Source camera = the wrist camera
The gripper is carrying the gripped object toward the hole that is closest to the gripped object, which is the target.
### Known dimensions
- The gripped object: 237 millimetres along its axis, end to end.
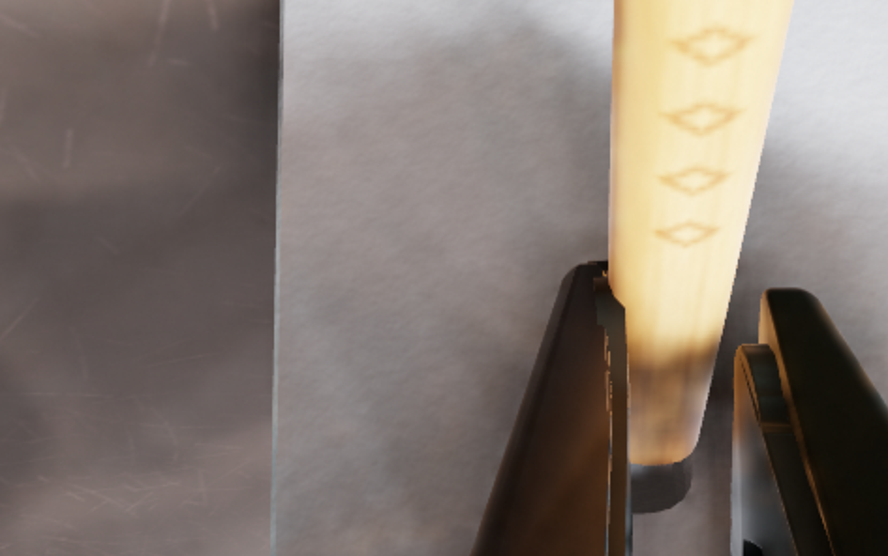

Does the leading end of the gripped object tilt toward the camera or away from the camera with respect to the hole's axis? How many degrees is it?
Away, 1 degree
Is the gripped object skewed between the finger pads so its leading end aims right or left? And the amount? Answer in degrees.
0 degrees
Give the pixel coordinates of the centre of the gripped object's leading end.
[651, 427]
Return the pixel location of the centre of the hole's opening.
[640, 463]
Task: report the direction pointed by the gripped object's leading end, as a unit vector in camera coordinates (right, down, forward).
[0.06, 0.39, 0.92]
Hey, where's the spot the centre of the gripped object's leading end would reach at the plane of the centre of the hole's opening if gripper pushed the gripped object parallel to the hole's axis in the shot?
[653, 438]
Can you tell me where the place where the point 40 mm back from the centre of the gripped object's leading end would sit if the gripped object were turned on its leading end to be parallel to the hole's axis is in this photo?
[608, 169]
